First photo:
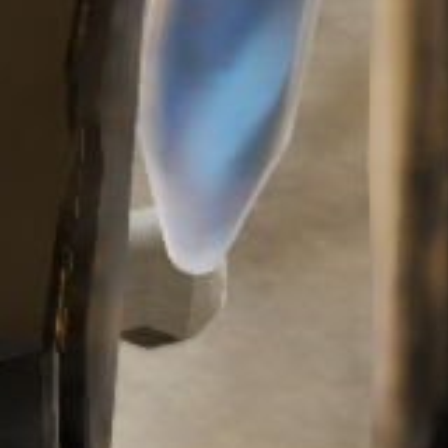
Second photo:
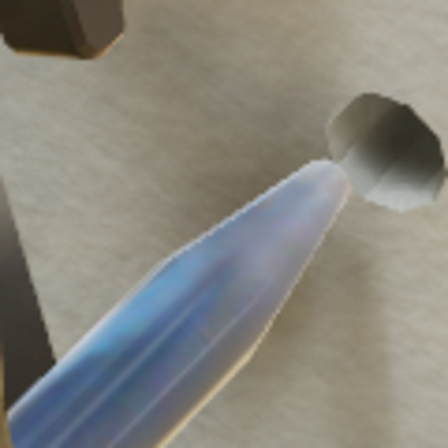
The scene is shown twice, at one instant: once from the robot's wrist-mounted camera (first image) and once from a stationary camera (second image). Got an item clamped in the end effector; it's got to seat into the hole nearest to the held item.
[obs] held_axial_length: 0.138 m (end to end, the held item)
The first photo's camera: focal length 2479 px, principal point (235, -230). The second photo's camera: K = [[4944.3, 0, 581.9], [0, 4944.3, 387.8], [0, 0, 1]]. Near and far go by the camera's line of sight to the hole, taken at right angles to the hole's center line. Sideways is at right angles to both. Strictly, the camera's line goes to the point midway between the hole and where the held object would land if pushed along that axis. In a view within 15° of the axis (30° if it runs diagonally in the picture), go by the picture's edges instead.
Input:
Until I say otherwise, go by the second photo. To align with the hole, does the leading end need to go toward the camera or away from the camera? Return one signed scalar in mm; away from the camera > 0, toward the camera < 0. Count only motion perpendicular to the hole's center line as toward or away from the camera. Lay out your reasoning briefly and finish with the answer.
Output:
The second photo: leading end at (329, 180), hole at (386, 152)
The first photo: leading end at (196, 248), hole at (151, 276)
Let g be the gap along the axis, d the offset away from the second photo's camera, and s the offset to the right in the second photo
s ≈ -1.7 mm
In the second photo it looks 4.7 mm out along the axis: 0.69 g + 0.73 d = 4.7
In the first photo it looks 2.9 mm across the axis (right is positive): 0.74 d - 0.68 s = 2.9
Solving: g = 4.3 mm, d = 2.4 mm
Answer: -2.4
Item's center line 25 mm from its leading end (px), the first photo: (214, 70)
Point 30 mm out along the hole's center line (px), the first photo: (169, 66)
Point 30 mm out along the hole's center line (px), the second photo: (197, 352)
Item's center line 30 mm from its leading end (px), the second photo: (138, 384)
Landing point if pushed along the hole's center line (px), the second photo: (355, 153)
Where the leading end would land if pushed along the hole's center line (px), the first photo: (193, 275)
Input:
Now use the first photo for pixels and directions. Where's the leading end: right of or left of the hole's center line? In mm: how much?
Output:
Right, 2.9 mm
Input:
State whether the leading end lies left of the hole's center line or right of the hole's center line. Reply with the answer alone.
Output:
Right
